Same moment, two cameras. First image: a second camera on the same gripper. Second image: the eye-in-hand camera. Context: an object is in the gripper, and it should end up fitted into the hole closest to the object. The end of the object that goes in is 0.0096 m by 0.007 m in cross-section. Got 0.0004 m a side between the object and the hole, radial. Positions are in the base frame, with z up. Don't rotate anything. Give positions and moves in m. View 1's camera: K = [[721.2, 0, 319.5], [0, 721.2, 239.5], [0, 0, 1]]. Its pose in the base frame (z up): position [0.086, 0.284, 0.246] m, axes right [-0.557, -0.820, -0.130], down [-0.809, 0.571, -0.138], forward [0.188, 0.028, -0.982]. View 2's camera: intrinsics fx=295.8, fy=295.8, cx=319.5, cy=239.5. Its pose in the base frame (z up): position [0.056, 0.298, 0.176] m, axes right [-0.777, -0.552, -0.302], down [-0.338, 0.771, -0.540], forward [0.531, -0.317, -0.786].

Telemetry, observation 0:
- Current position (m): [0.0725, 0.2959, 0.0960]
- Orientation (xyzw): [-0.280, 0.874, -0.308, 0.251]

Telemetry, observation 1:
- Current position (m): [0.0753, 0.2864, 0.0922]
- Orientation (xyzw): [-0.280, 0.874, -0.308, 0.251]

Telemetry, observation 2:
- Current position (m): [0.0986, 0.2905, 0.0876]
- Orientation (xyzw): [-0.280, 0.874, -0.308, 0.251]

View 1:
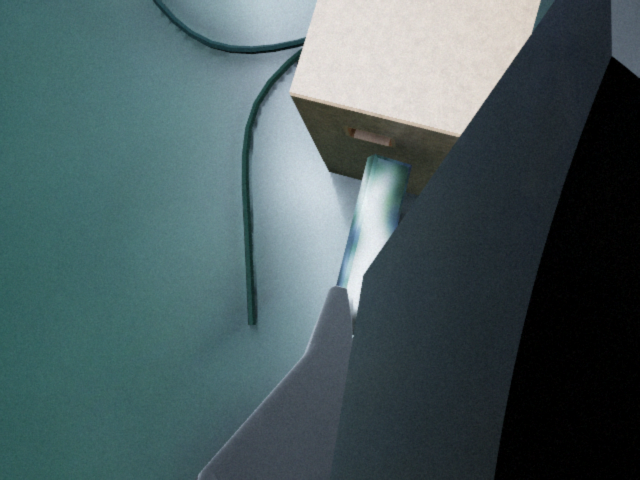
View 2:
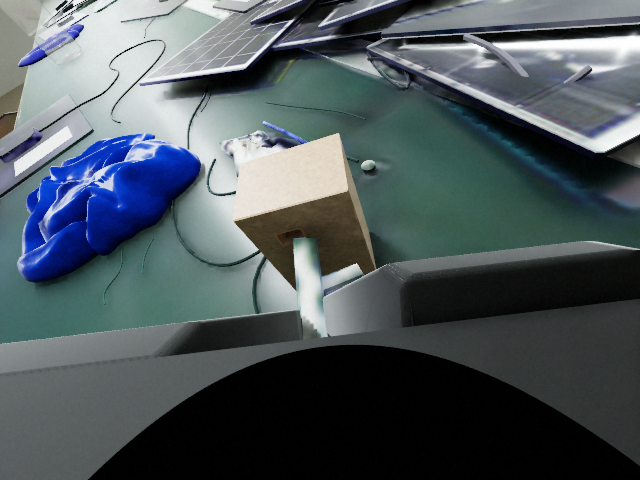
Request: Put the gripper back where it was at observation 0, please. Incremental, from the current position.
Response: [-0.0261, 0.0054, 0.0084]

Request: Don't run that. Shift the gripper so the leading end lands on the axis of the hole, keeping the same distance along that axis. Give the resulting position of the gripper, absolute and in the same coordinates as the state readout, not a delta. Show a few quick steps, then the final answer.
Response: Now at [0.0986, 0.2905, 0.0876]
Move by [0.0047, 0.0038, -0.0009]
x: 0.0986 + 0.0047 = 0.1033
y: 0.2905 + 0.0038 = 0.2943
z: 0.0876 - 0.0009 = 0.0867
Final answer: [0.1033, 0.2943, 0.0867]
